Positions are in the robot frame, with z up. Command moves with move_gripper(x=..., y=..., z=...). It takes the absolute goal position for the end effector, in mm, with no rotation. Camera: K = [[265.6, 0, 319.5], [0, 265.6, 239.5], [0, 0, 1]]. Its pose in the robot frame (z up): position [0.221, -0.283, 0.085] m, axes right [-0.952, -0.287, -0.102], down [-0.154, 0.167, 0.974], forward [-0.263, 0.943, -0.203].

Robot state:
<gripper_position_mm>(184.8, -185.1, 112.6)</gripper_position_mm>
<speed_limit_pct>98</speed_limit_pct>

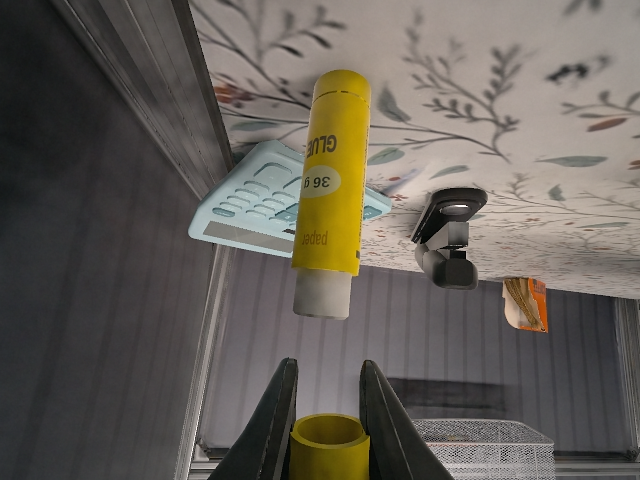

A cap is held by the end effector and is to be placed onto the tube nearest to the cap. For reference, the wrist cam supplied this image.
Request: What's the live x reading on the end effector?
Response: 184.8 mm
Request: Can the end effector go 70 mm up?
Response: move_gripper(x=184.8, y=-185.1, z=182.6)
